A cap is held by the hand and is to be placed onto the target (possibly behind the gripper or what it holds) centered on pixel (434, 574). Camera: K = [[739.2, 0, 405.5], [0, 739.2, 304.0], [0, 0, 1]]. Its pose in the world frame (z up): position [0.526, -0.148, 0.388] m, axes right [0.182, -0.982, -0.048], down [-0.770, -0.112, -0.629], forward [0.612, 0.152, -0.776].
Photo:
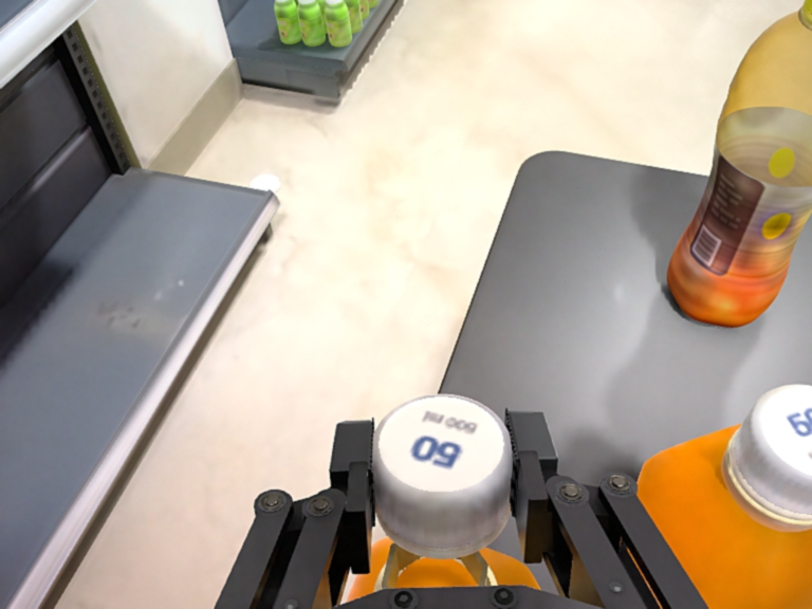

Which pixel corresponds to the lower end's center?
[442, 499]
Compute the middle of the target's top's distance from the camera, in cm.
19.3 cm
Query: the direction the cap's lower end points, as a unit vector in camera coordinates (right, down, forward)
[0.04, 0.79, 0.61]
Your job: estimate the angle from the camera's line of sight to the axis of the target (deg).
18.9 degrees
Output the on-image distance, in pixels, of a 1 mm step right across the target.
4.1
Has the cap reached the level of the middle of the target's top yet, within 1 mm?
no
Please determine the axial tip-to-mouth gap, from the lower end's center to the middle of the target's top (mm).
16.0 mm
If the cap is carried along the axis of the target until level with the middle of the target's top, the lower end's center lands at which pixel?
[443, 526]
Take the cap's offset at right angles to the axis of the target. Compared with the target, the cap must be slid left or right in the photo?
Left
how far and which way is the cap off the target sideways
2.5 mm right
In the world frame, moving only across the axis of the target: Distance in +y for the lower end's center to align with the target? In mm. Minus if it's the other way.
0.1
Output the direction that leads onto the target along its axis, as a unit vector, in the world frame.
[0.00, 0.00, -1.00]
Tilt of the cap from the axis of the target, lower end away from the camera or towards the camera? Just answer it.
towards
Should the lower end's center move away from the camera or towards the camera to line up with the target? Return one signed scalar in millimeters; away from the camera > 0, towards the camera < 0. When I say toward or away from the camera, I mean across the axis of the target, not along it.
-12.2
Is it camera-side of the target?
No.
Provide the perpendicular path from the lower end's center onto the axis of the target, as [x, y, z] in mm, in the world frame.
[-12.4, 0.1, 0.0]
